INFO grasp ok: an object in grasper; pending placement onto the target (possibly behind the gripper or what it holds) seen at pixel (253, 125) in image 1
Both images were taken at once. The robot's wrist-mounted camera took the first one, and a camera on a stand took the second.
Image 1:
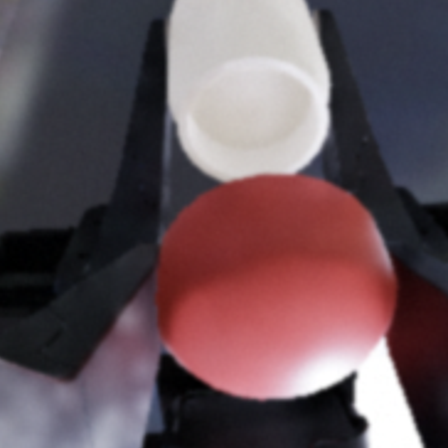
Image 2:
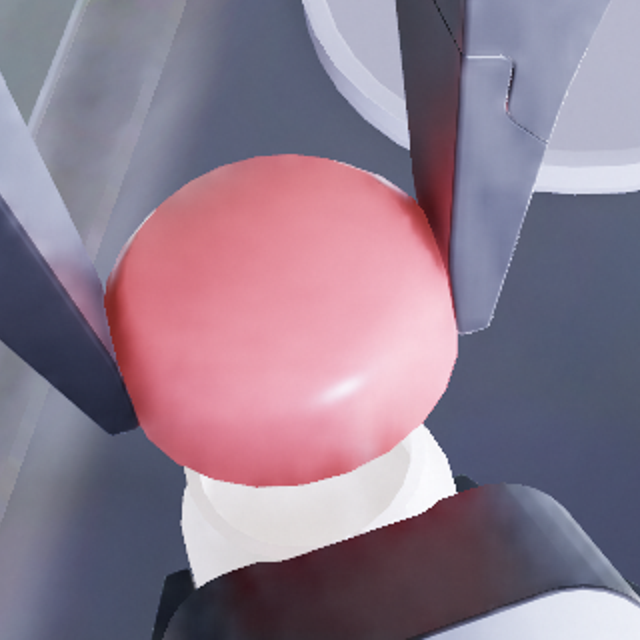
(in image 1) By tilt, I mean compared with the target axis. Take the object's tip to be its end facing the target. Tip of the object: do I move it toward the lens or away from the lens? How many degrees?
Toward the lens, 5.5°

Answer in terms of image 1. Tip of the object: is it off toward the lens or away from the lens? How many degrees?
Away from the lens, 5.5°

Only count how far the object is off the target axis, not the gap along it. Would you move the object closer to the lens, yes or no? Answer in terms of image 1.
Yes
